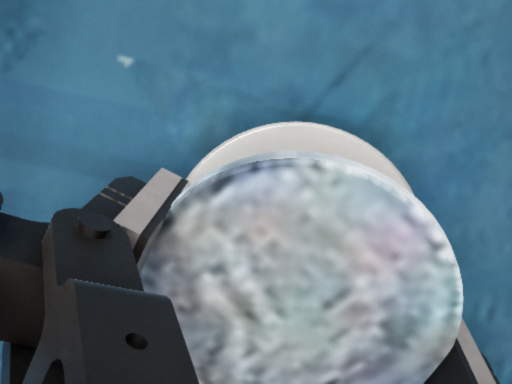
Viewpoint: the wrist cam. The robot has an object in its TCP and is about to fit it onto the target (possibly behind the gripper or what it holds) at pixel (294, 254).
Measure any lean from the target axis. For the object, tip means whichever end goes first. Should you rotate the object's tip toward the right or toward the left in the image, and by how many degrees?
Toward the left, 4.5°
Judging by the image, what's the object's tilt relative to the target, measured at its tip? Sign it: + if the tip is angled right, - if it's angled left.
4.5°
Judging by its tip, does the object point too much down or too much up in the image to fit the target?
up
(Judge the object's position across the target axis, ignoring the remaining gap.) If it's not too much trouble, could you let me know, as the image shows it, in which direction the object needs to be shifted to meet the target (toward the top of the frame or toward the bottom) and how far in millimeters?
Toward the top of the frame, 5.8 mm
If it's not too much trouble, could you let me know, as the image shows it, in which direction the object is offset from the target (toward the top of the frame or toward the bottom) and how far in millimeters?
Toward the bottom of the frame, 5.8 mm
